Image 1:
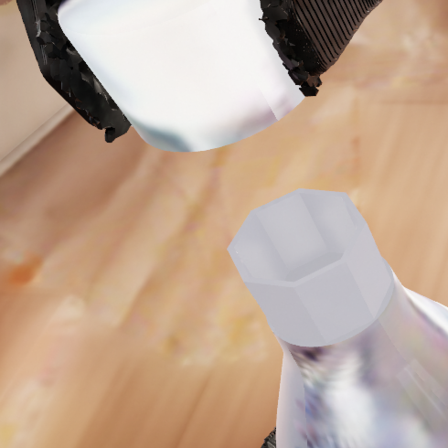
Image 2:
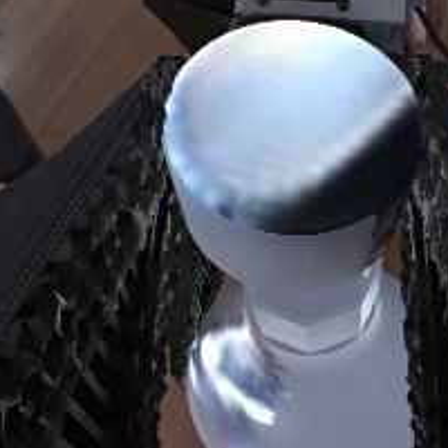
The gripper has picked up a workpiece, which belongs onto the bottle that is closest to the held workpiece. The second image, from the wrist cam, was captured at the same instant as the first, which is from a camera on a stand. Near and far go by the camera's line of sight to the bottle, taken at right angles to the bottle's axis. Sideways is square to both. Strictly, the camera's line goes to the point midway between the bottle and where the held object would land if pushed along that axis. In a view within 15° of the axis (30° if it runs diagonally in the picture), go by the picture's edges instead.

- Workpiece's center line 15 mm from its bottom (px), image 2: [291, 143]

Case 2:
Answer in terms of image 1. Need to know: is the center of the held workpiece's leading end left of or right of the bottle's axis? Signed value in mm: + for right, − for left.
1.1
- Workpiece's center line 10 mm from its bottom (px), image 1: [201, 45]
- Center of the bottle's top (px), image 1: [298, 235]
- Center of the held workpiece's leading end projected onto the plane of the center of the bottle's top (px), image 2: [305, 272]
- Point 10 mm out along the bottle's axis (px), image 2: [302, 238]
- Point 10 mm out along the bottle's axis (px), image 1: [280, 201]
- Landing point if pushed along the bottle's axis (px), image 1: [298, 224]

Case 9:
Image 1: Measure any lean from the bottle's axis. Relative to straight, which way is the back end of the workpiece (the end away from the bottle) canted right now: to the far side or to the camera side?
Far side

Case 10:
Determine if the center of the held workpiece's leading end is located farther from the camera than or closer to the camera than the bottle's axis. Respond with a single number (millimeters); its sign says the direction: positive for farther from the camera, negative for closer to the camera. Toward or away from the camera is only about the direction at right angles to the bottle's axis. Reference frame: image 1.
3.1

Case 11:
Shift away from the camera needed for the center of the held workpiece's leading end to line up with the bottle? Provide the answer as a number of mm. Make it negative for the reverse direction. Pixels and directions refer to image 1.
-3.1
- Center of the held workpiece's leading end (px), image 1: [230, 93]
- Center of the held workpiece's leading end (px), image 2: [291, 192]

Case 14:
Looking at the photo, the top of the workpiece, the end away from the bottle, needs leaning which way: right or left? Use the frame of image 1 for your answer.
right

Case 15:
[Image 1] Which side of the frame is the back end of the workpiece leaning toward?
Left
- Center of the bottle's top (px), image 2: [305, 258]
